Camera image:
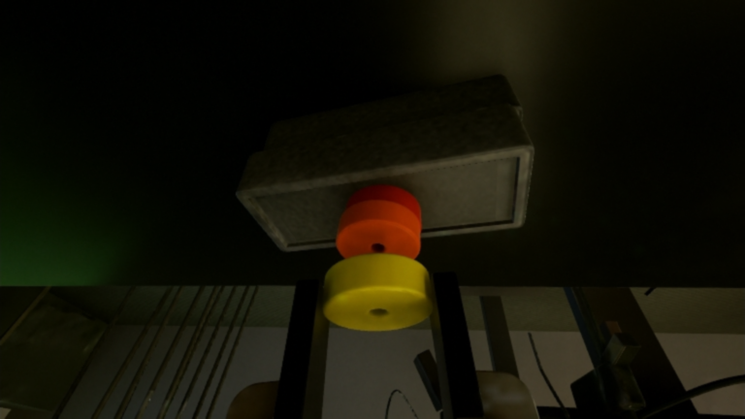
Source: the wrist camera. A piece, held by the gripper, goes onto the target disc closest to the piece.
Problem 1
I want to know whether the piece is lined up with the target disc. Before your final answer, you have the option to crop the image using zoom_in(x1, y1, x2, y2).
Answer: zoom_in(270, 120, 510, 360)
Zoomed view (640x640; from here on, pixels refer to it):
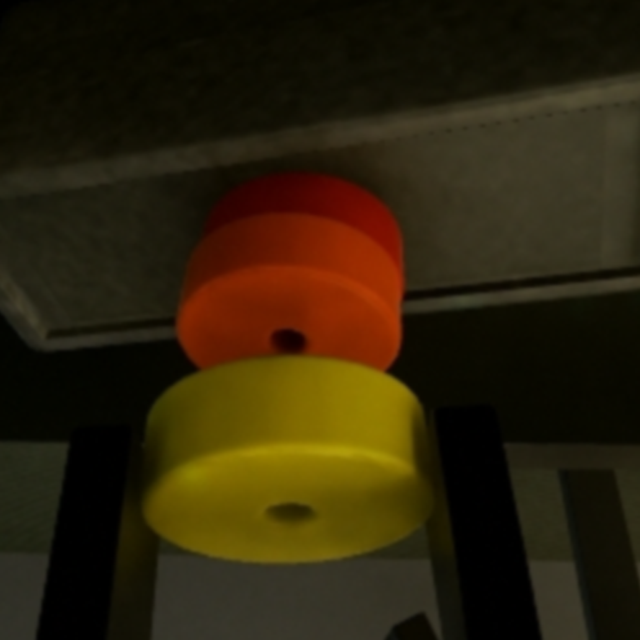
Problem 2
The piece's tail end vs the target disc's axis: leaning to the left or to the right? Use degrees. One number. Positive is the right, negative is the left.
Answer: 5
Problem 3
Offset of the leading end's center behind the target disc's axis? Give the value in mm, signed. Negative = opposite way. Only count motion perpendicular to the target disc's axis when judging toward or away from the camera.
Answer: -11.1
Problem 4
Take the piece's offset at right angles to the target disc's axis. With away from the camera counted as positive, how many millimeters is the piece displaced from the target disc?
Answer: -11.1 mm
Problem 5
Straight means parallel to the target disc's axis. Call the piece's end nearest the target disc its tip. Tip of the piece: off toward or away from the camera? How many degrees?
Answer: Toward, 2°
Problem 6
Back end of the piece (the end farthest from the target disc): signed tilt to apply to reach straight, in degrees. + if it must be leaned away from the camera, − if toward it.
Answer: -2°
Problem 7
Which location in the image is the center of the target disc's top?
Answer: (287, 343)
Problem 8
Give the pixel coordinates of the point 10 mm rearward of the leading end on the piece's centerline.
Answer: (287, 502)
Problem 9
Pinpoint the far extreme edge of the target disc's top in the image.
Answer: (284, 403)
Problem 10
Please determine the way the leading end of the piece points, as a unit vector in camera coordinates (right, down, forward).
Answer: [-0.02, -0.77, 0.64]
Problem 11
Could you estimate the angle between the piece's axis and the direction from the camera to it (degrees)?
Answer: 63
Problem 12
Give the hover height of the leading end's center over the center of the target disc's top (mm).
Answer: 19.8
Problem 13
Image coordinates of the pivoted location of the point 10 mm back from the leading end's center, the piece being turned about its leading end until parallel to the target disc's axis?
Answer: (280, 501)
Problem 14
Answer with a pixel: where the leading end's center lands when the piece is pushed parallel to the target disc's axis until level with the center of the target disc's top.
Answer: (293, 297)
